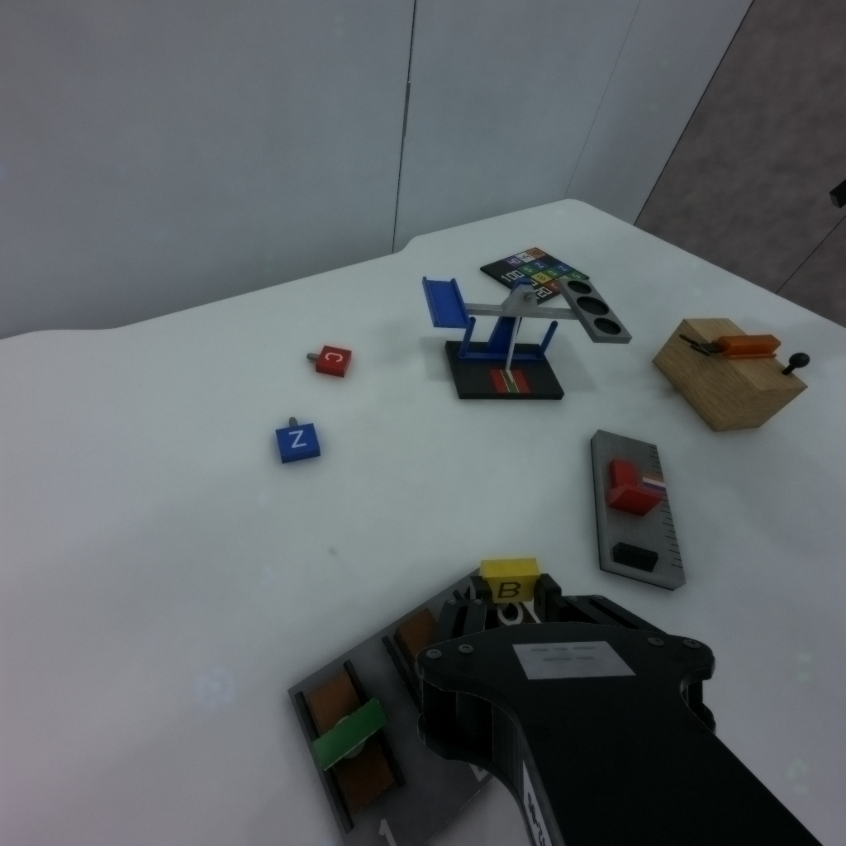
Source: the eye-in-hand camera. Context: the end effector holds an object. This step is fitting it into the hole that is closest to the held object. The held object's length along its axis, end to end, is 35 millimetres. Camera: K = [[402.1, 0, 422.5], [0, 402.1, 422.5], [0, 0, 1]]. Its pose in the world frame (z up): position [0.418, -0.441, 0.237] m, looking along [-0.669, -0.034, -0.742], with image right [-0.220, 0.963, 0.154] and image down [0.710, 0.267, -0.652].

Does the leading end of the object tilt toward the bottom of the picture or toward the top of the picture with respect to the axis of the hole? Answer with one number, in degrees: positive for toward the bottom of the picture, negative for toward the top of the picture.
11

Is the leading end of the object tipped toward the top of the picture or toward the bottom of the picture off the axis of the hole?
Down

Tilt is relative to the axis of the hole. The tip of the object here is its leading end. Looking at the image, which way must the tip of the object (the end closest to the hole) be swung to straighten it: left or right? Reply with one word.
left

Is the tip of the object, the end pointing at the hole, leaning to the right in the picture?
Yes

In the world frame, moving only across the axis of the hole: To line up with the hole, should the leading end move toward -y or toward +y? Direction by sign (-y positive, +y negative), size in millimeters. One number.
-5

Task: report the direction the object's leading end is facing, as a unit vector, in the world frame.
[0.15, 0.19, -0.97]

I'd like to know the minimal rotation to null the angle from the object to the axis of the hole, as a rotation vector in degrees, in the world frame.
[-11, 9, 0]

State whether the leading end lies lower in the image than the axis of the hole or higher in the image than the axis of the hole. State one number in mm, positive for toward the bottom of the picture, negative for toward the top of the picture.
-2

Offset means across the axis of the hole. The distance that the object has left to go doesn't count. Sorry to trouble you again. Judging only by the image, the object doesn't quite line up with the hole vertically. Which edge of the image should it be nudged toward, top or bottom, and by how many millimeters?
Bottom, 2 mm

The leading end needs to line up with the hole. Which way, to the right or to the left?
Right

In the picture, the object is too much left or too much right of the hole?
Too much left

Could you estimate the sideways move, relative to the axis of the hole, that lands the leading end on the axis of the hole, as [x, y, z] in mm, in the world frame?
[1.1, 5.2, 0.0]
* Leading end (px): x=501, y=605
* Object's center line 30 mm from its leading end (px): x=509, y=573
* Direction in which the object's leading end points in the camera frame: [0.00, 0.79, 0.62]
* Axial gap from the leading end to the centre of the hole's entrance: 2 mm
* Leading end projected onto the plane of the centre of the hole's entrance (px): x=500, y=606
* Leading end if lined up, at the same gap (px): x=511, y=610
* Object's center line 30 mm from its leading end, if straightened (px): x=521, y=585
